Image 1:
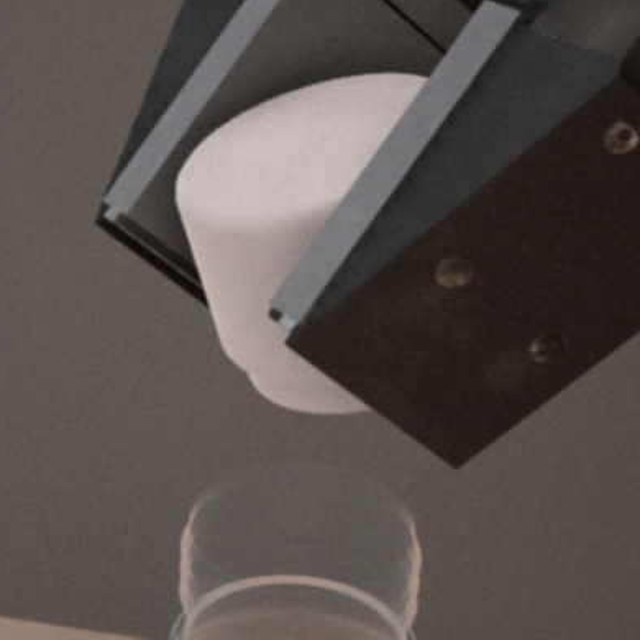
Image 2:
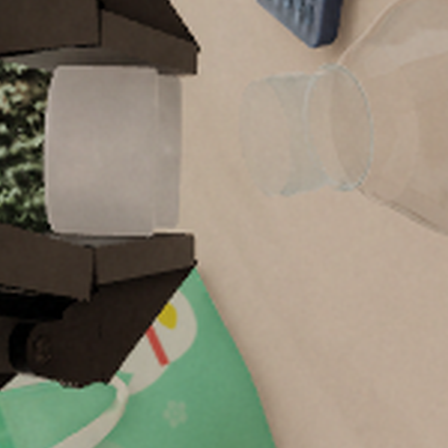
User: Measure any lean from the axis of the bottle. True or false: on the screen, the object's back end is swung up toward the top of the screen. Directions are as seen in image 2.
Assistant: True

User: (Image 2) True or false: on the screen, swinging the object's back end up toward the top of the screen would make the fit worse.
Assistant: True

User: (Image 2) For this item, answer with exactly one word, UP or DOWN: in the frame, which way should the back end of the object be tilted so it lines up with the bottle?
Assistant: DOWN

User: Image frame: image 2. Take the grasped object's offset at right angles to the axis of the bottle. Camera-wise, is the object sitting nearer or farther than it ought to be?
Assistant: nearer

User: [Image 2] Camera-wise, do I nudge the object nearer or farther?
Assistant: farther

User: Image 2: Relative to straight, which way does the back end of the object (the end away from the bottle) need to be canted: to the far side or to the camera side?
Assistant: Camera side

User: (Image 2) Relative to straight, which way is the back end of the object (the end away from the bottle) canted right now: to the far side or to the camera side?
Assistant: Far side

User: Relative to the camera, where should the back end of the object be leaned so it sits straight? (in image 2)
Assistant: Toward the camera
